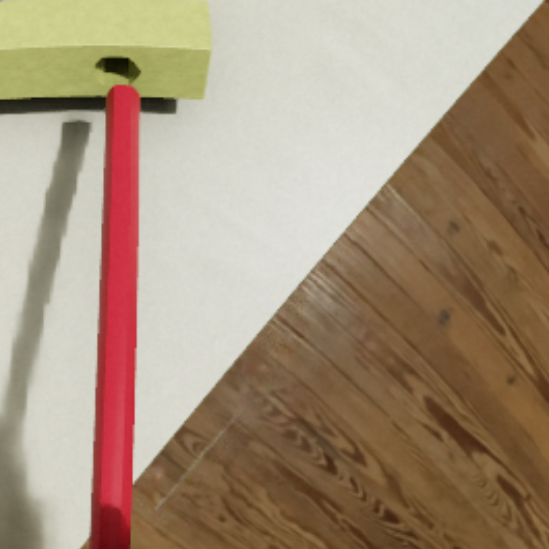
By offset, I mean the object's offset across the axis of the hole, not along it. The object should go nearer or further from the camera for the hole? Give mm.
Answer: Further, 1.7 mm.
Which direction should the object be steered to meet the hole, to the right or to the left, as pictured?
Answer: It should be steered to the left.
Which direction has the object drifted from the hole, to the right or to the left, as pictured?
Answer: It has drifted to the right.
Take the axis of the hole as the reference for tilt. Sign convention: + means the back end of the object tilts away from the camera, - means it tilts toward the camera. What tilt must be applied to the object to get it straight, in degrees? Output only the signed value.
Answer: +2
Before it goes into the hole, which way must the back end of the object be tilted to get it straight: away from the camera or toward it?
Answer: The back end must be tilted 2° away from the camera.
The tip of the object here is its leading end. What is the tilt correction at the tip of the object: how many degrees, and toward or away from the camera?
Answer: 2° toward the camera
